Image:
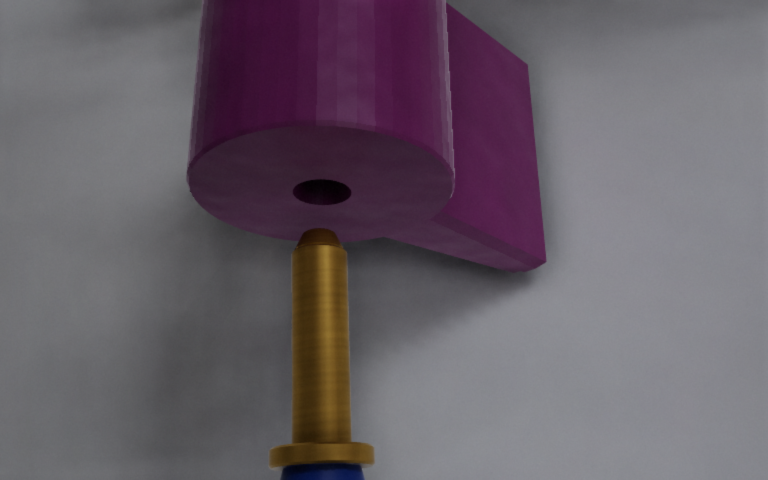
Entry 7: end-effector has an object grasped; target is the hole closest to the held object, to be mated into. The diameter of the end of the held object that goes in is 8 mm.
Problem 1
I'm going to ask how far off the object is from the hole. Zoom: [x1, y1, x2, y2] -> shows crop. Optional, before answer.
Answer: [150, 120, 460, 430]
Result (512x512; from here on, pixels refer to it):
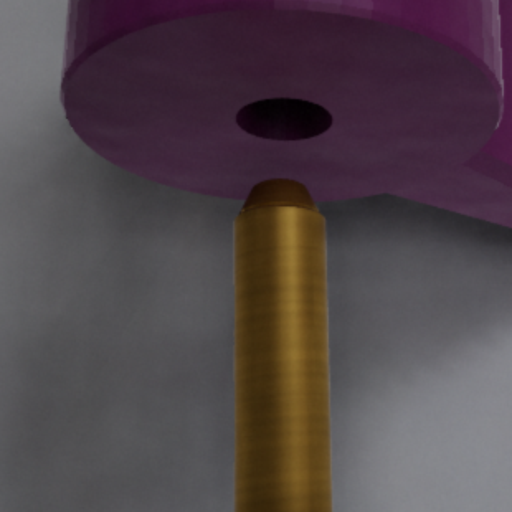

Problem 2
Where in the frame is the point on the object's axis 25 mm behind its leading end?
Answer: [282, 472]

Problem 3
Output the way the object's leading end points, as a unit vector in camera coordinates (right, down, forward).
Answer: [-0.04, -0.94, 0.34]

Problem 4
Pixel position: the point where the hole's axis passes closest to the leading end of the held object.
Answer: [283, 185]

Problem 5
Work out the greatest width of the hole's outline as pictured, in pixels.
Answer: 97 px

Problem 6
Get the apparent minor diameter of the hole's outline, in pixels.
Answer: 42 px

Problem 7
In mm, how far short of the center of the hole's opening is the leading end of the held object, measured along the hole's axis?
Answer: 6.4 mm

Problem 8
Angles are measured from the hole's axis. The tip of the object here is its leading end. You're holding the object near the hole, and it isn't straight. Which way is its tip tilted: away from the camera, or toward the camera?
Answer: toward

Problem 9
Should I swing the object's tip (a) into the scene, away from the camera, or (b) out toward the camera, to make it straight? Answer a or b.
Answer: a

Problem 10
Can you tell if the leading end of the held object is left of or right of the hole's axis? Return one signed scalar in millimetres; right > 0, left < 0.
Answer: -0.3

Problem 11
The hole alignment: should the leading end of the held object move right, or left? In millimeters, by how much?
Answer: right, 0.3 mm

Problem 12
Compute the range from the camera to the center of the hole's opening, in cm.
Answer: 12.2 cm

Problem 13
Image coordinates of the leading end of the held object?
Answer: [279, 186]

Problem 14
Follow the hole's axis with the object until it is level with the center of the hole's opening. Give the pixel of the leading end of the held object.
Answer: [280, 120]

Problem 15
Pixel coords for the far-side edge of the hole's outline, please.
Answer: [283, 140]

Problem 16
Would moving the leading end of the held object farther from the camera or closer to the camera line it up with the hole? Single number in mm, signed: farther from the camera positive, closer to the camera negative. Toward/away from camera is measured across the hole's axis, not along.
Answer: -0.2

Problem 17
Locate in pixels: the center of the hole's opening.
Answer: [284, 120]

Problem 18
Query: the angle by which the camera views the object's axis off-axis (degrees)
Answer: 70°
